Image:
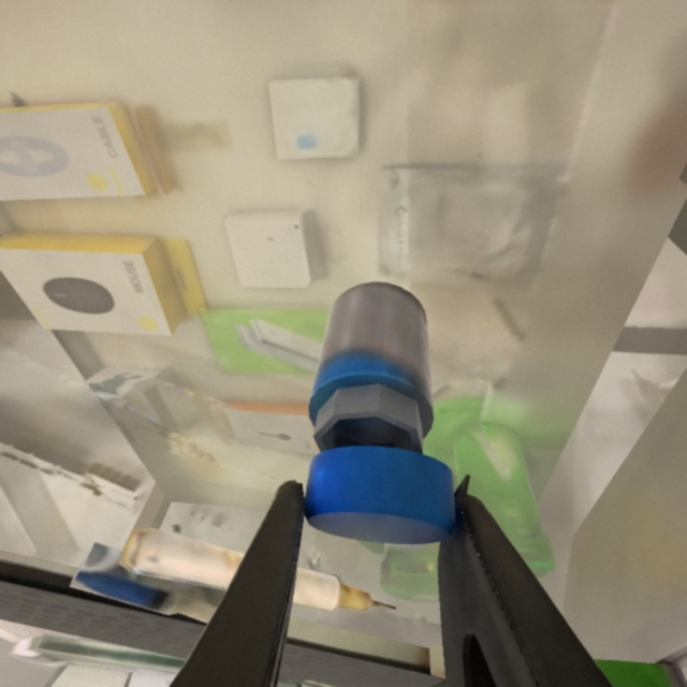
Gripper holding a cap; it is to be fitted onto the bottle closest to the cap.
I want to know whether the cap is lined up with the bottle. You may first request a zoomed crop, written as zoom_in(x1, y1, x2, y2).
zoom_in(230, 340, 500, 610)
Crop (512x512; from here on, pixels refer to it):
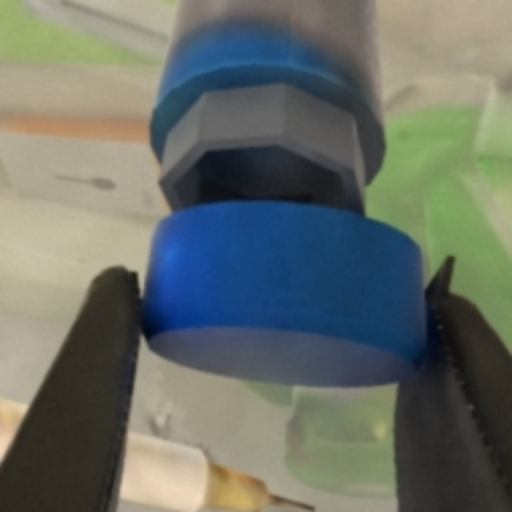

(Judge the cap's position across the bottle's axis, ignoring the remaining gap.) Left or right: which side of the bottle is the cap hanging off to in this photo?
right

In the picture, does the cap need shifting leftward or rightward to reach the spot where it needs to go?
It needs shifting leftward.

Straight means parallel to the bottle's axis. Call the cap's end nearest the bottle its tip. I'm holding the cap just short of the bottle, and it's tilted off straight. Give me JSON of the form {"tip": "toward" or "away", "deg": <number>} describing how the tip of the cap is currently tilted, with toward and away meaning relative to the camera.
{"tip": "toward", "deg": 13.8}

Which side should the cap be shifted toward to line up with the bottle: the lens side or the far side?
the lens side

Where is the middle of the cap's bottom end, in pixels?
(284, 251)

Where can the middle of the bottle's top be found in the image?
(261, 202)

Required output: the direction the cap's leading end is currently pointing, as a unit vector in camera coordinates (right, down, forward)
[0.10, -0.82, 0.57]

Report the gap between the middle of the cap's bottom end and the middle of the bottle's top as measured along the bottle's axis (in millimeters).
3.7

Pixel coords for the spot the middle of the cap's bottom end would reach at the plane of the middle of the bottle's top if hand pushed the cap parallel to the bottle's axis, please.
(286, 218)
